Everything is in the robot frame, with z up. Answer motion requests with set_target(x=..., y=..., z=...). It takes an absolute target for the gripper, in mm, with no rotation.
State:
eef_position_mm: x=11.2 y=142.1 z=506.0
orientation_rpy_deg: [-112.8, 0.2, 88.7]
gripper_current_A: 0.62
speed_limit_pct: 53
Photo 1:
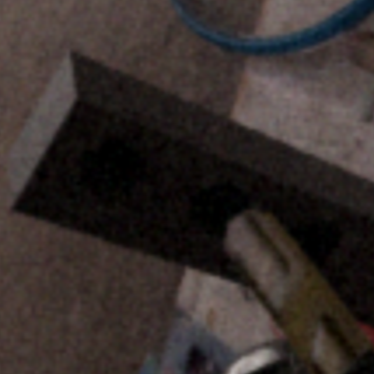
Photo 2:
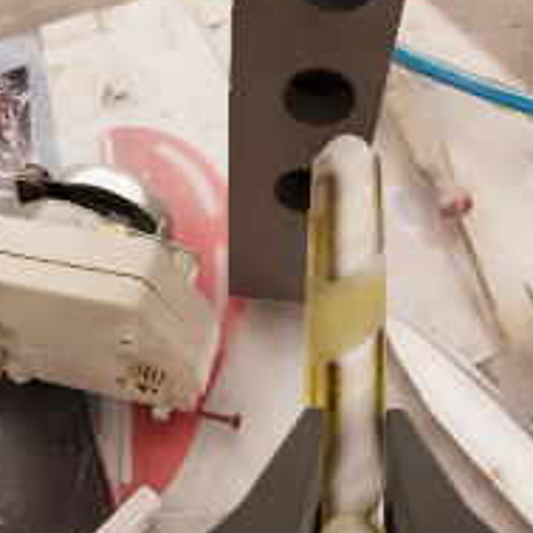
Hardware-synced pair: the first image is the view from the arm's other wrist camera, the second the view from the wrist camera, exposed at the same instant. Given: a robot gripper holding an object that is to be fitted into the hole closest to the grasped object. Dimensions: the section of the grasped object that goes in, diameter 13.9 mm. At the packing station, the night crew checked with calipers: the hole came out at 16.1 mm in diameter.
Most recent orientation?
[-112.8, 0.2, 88.7]
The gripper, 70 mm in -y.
set_target(x=11.2, y=72.1, z=506.0)
